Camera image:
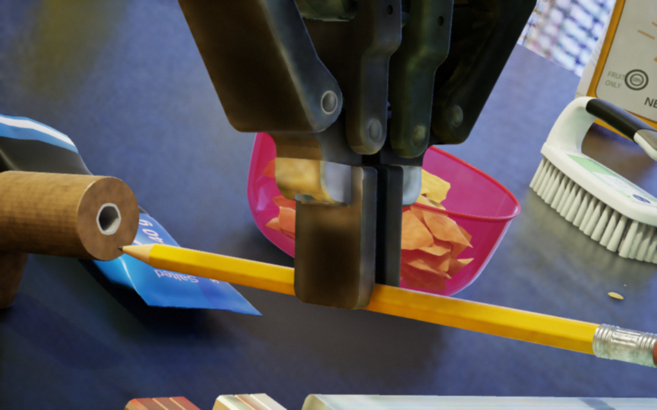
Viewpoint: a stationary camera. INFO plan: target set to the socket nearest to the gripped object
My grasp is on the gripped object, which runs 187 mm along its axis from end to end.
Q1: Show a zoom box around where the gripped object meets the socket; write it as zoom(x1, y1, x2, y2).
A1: zoom(40, 160, 190, 310)
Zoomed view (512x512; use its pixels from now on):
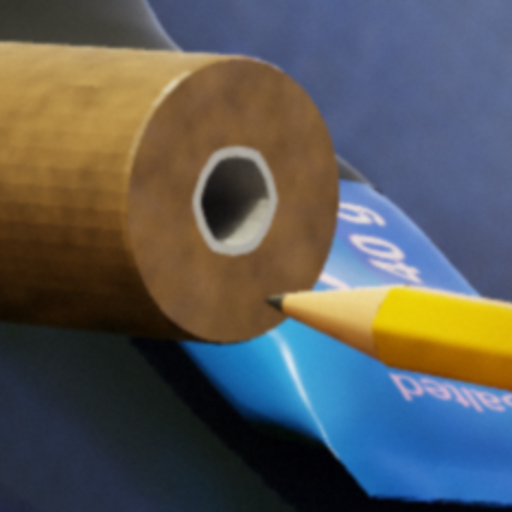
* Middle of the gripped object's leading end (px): (266, 300)
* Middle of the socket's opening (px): (235, 200)
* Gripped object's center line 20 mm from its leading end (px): (428, 331)
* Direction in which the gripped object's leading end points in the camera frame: [-0.76, -0.11, 0.64]
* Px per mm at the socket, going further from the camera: 8.5
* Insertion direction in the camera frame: [-0.76, -0.05, 0.65]
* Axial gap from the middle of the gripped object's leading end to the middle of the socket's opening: 8.9 mm
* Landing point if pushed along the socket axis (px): (196, 293)

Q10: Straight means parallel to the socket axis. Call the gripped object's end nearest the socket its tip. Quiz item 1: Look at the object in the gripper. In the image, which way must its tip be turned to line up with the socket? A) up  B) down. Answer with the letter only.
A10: B

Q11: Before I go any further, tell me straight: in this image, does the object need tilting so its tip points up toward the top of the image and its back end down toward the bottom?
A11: No

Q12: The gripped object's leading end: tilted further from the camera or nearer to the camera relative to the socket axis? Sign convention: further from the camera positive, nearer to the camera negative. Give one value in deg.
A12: 0

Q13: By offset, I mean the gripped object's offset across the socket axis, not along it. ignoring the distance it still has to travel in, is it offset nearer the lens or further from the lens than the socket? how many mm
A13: nearer the lens, 3.5 mm

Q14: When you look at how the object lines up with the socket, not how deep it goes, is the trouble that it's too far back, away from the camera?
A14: No
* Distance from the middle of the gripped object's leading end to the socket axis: 9.1 mm
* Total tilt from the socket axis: 4°
